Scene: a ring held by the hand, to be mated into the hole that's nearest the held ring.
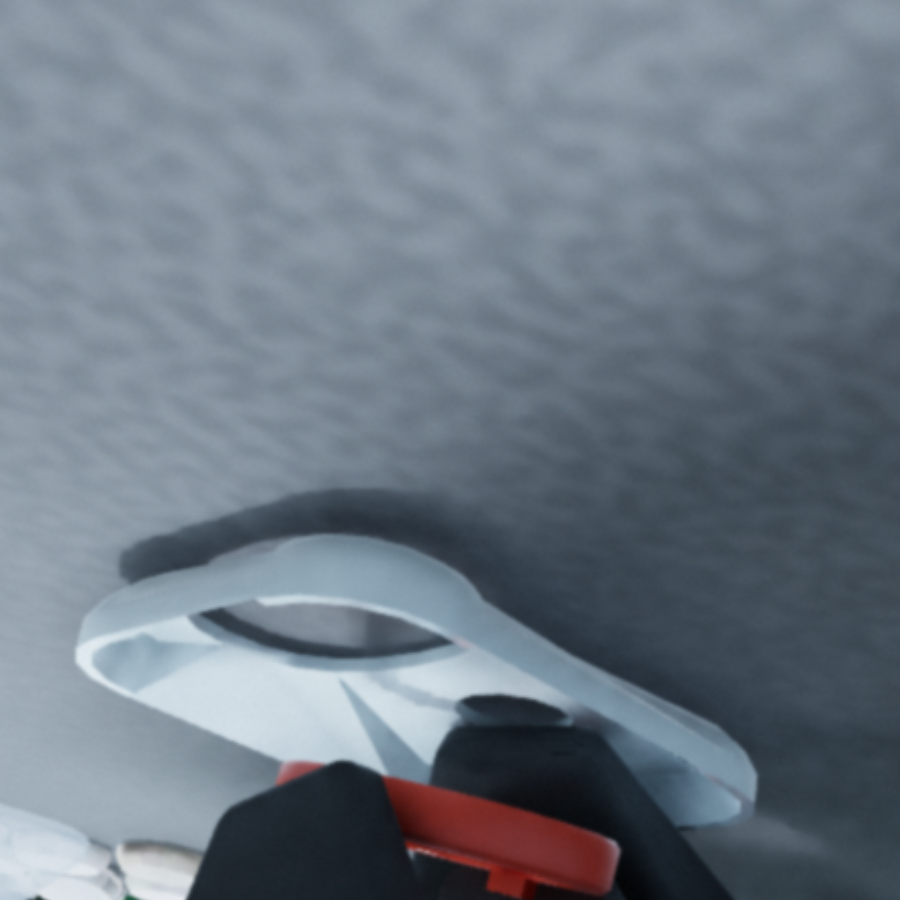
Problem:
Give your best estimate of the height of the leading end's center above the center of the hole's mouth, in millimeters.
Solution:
6.4

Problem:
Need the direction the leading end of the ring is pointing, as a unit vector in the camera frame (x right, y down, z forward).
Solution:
[0.26, -0.95, 0.16]

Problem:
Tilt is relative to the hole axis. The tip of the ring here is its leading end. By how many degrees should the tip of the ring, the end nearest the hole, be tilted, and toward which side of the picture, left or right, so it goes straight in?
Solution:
6° to the left

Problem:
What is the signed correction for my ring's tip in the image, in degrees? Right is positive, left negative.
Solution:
-6°

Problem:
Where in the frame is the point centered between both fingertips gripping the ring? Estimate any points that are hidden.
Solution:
(414, 818)

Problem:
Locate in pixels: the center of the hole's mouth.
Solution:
(432, 737)

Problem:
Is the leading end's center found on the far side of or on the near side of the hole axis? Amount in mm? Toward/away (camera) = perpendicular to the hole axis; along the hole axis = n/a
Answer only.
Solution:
5.1 mm to the near side

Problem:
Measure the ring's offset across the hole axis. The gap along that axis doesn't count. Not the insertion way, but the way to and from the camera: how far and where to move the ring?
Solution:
5.1 mm farther from the camera

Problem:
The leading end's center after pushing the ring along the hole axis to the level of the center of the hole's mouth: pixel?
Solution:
(461, 721)

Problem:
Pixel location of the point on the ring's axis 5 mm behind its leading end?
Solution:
(431, 865)

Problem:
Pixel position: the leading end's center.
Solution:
(448, 801)

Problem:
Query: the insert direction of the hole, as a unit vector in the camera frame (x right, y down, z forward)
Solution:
[0.14, -0.92, 0.36]

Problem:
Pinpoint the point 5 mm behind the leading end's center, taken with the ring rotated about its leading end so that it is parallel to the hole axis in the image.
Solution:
(437, 864)

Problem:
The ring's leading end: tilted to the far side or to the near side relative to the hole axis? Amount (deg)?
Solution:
12° to the near side

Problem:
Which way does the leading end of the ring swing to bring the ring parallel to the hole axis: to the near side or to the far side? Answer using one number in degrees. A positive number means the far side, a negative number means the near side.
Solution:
12
